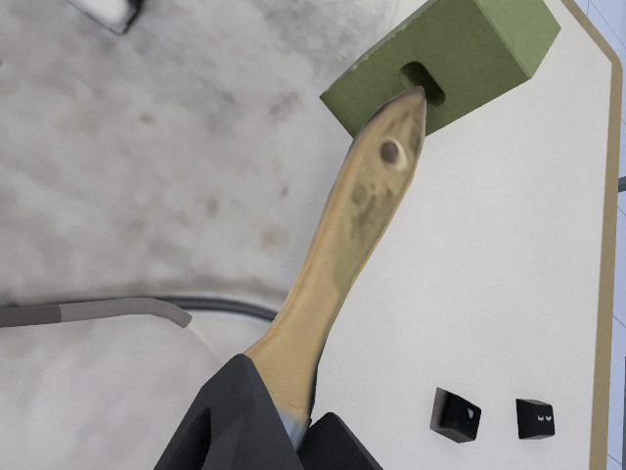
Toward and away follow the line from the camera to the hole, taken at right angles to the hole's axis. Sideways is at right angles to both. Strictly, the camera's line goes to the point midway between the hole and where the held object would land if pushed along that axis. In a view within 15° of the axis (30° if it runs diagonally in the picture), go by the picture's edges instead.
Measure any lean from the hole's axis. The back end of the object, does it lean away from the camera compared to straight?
Yes
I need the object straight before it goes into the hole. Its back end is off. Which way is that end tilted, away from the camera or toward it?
Away from the camera.
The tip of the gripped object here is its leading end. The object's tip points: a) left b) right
a
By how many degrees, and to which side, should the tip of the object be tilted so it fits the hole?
10° to the right
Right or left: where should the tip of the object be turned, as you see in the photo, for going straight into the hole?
right
